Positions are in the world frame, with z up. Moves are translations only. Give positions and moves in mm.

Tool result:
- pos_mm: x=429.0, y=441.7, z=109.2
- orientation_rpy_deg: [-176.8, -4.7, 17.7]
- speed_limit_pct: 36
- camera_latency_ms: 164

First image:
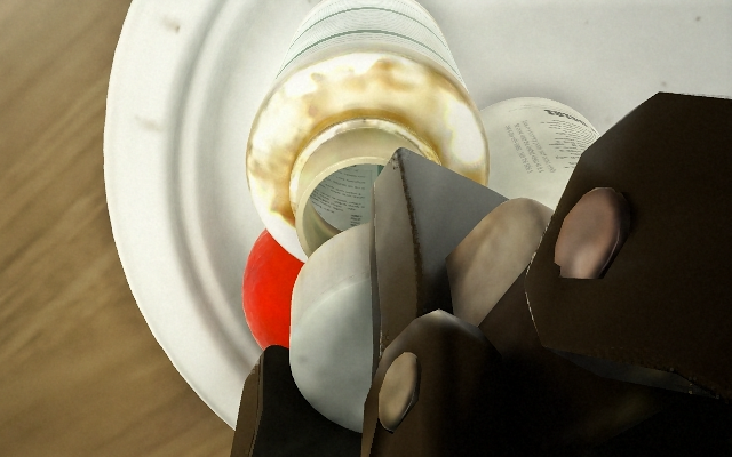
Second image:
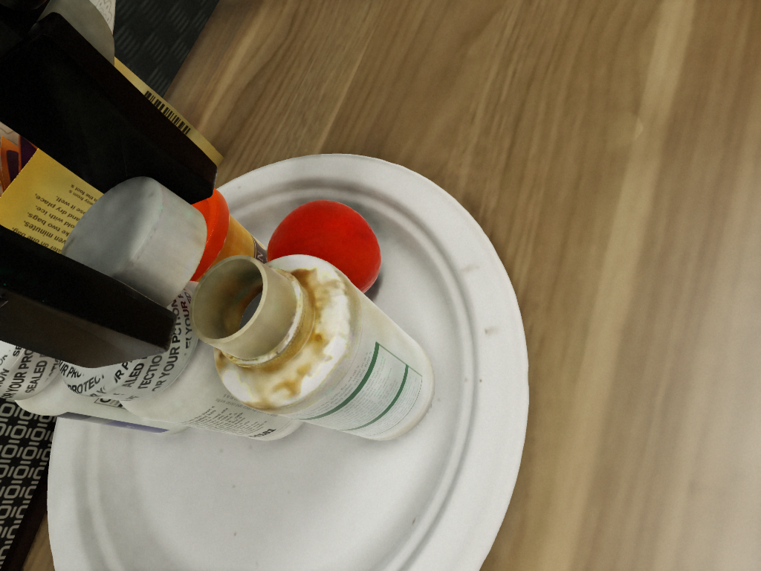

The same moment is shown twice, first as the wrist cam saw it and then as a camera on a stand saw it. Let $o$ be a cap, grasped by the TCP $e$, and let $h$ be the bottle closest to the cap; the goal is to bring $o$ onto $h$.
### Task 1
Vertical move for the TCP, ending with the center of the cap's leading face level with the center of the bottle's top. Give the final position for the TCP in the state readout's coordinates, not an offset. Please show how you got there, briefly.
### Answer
Now at x=429.0, y=441.7, z=109.2
Move by x=0.0, y=0.0, z=-14.9
x: 429.0 + 0.0 = 429.0
y: 441.7 + 0.0 = 441.7
z: 109.2 - 14.9 = 94.3
So: x=429.0, y=441.7, z=94.3
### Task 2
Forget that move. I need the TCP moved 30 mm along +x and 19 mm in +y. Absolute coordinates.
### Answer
x=459.0, y=460.7, z=109.2
